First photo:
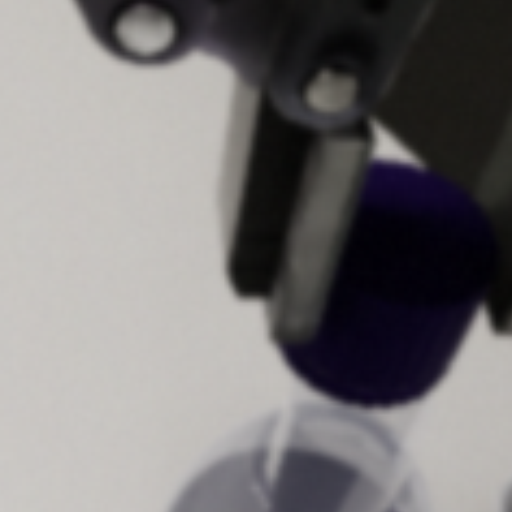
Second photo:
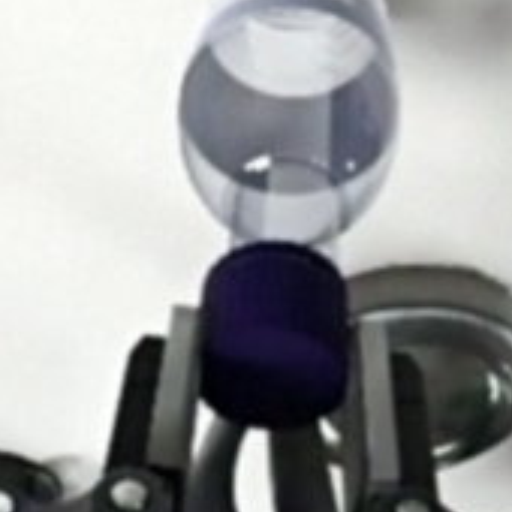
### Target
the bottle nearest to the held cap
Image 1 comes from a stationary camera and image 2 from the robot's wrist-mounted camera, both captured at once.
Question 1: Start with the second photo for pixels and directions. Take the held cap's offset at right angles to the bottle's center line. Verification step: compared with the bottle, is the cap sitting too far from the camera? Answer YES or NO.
NO

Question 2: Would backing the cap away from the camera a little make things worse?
No

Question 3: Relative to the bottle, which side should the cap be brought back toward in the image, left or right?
Right

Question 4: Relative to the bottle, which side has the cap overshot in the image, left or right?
Left
